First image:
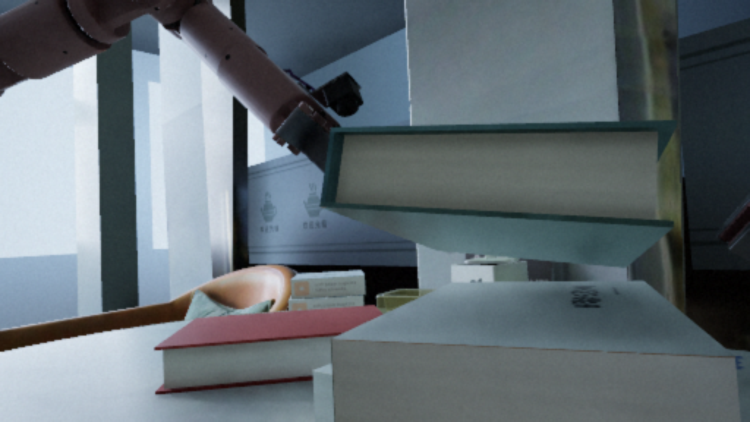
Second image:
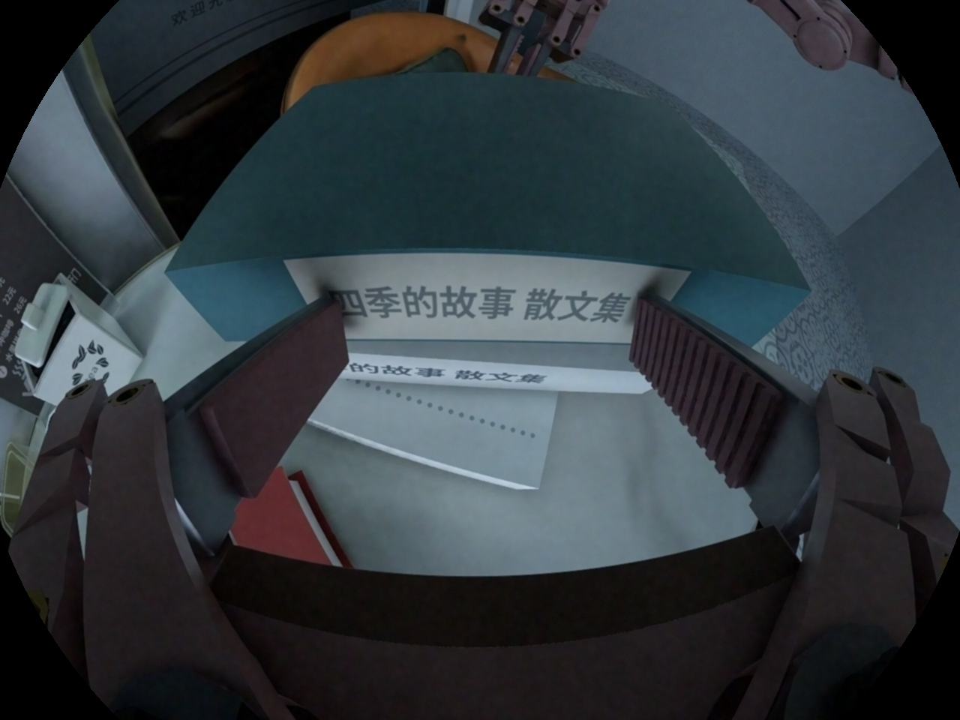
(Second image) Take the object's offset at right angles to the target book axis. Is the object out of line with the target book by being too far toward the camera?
Yes

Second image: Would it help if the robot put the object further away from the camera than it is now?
Yes

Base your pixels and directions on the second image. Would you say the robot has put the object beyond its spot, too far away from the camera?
No

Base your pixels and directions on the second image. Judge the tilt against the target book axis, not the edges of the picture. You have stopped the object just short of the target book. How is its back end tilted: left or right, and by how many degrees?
Left, 10°

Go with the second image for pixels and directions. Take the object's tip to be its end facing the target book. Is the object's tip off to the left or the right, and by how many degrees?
The right, 10°

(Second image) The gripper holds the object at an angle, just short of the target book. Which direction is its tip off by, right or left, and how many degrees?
Right, 10 degrees

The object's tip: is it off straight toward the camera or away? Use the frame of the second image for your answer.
Toward, by 5°.

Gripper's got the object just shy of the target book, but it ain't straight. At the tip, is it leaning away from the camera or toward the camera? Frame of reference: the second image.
Toward
